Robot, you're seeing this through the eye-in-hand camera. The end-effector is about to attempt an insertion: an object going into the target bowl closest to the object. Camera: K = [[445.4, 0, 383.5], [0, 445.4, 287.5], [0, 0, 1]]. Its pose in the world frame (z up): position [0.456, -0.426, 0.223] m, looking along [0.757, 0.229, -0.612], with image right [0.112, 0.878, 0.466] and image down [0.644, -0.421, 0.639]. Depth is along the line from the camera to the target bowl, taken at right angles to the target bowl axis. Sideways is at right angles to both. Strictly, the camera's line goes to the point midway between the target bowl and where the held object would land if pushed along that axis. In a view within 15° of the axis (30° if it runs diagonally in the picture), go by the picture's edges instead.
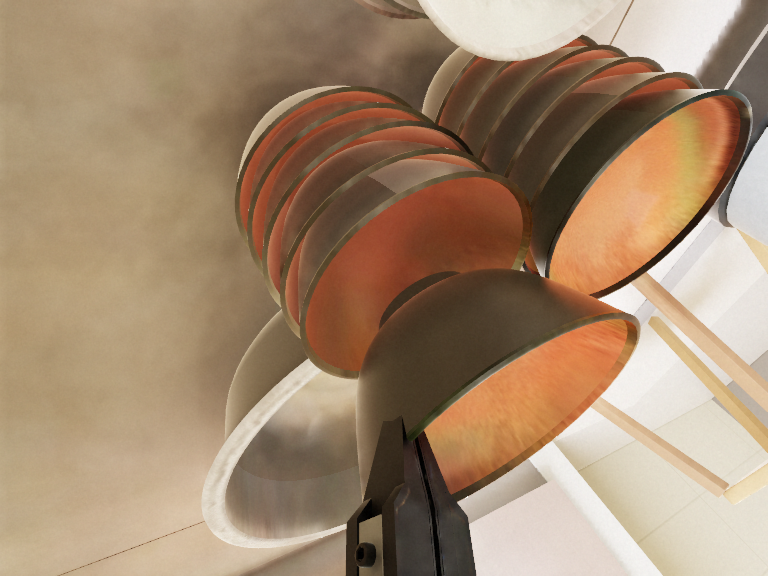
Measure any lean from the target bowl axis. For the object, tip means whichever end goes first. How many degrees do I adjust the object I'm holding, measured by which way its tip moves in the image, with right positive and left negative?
-2°

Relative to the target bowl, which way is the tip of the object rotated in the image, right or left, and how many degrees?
Right, 2 degrees

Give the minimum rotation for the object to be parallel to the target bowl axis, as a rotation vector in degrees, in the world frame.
[-2, -1, 0]

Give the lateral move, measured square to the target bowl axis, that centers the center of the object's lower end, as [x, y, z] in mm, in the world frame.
[-6.8, 3.1, 0.0]

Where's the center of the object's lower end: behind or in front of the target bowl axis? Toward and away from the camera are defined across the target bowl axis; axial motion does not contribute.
behind

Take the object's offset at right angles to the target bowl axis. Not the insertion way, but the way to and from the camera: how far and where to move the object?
5.2 mm closer to the camera

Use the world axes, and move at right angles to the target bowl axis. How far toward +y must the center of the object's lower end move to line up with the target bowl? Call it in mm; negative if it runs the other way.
+3.1

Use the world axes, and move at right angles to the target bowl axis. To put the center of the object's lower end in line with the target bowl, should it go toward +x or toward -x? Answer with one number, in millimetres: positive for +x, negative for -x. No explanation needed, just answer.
-6.8
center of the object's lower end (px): (426, 311)
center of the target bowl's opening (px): (425, 291)
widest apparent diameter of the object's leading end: 107 px
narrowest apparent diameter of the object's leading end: 57 px
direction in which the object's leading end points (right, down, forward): [-0.44, -0.66, 0.61]
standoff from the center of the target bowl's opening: 5.5 mm
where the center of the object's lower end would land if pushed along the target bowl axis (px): (420, 303)
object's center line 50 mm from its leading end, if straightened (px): (491, 394)
